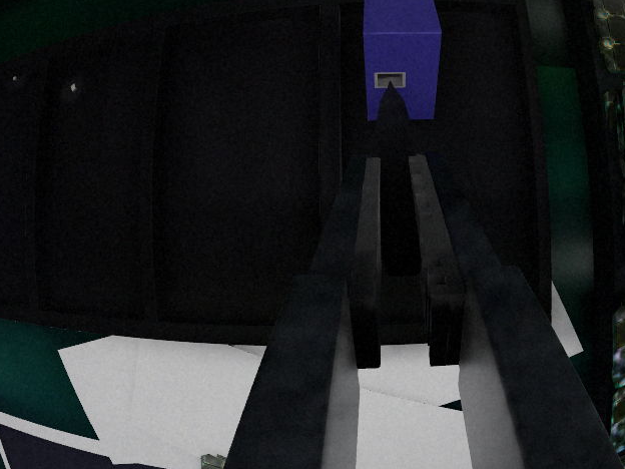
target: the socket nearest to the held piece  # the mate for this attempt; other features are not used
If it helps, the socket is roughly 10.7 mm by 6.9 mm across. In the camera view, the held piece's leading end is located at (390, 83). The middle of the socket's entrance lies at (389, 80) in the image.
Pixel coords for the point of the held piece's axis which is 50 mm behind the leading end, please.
(391, 121)
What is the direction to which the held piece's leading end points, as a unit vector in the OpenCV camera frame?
[0.00, -0.53, 0.85]
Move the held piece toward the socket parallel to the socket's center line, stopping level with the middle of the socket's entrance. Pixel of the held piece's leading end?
(389, 75)
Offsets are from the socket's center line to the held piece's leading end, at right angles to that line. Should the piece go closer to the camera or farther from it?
Farther
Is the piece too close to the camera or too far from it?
Too close
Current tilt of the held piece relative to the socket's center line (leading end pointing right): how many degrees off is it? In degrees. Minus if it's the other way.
0
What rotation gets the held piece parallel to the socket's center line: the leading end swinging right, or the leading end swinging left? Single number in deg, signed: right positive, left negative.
0
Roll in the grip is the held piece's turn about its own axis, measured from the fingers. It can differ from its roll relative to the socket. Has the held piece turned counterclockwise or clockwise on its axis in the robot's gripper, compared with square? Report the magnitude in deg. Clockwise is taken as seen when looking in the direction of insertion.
clockwise, 1 degree
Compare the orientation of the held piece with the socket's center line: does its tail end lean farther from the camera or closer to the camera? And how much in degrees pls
closer, 24 degrees
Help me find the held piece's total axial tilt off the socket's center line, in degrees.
24 degrees
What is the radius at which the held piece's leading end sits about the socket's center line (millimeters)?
2.8 mm
